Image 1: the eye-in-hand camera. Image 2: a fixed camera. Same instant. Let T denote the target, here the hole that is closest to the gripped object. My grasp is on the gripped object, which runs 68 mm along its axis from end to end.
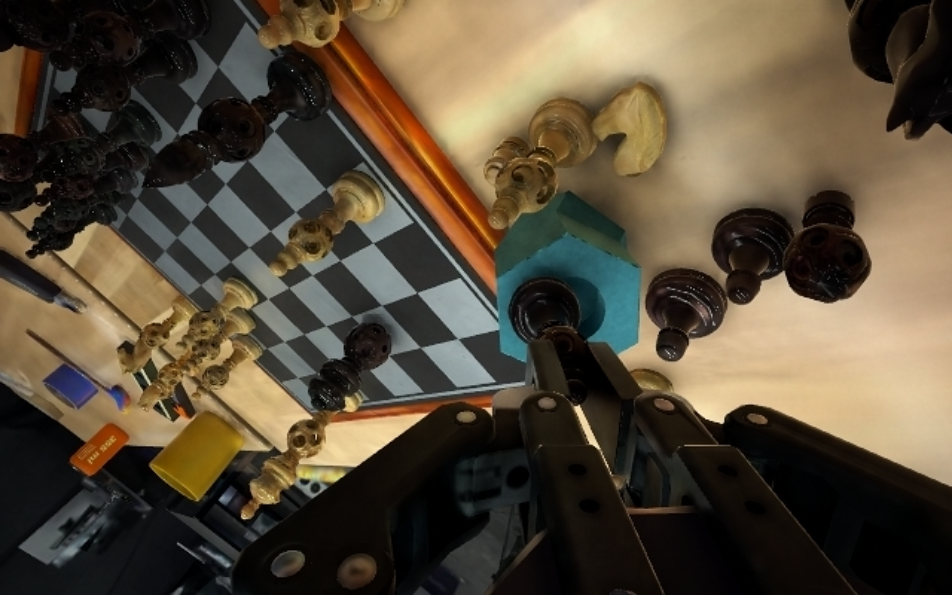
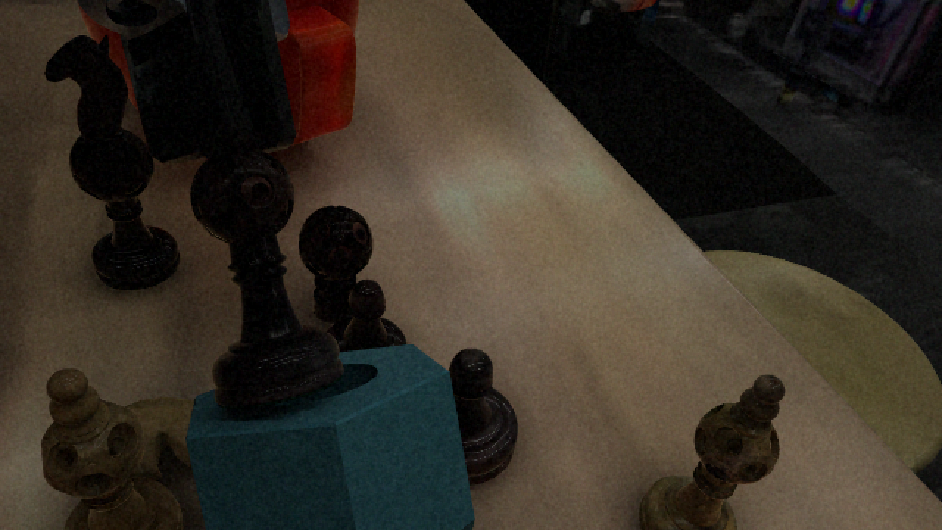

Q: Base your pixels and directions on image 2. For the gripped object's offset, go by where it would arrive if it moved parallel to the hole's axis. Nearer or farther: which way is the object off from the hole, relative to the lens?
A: Nearer

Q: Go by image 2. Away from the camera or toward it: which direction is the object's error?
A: Toward the camera.

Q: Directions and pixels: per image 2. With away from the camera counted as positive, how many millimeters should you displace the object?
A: 8.0 mm

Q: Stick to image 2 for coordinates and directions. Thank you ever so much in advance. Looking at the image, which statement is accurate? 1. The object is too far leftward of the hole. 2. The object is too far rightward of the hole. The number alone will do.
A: 1

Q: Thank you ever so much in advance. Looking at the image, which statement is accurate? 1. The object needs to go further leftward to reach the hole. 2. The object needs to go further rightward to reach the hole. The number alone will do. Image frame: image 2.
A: 2

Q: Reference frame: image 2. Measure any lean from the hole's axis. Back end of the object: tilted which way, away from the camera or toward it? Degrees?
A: Away from the camera, 2°
